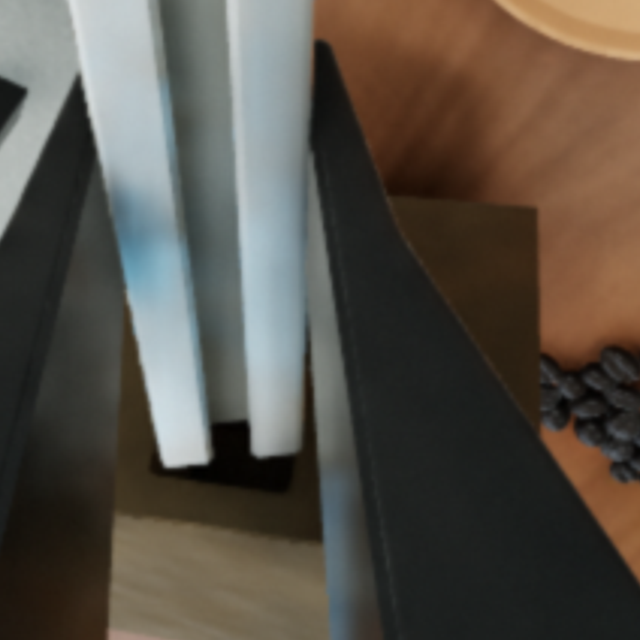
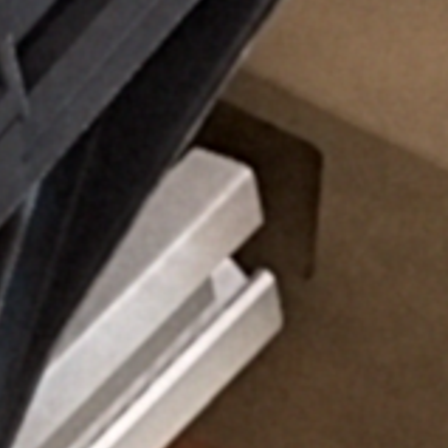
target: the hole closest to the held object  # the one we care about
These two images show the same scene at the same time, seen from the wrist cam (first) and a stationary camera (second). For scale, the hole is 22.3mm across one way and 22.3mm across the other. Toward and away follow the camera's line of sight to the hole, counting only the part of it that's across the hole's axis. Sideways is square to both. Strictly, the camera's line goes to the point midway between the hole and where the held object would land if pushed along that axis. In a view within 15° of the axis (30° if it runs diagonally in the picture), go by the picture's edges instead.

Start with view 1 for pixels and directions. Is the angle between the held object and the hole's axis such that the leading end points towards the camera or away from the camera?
away
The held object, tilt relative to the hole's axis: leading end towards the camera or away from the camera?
away
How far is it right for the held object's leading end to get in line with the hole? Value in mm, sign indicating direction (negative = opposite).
0.0
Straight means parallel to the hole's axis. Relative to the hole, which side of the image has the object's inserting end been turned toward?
Left
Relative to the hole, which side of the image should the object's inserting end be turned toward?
Right
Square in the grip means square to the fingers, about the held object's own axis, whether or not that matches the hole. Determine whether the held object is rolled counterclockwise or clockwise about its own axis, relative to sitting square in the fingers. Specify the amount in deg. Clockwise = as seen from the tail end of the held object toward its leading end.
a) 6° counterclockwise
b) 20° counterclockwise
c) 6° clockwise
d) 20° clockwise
a
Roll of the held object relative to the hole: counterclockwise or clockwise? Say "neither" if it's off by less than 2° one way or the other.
counterclockwise
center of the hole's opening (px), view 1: (231, 416)
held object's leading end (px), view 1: (226, 391)
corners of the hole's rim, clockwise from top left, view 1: (180, 347), (311, 362), (289, 494), (146, 474)
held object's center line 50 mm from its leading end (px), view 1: (209, 205)
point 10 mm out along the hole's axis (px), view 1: (223, 382)
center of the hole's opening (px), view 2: (222, 169)
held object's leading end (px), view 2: (183, 219)
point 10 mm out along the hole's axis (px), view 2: (171, 238)
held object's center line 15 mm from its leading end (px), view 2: (93, 309)
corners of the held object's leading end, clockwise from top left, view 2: (82, 107), (251, 167), (284, 331), (116, 270)
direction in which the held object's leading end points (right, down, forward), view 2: [0.60, -0.59, 0.54]
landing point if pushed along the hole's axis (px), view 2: (221, 168)
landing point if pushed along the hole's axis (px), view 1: (232, 417)
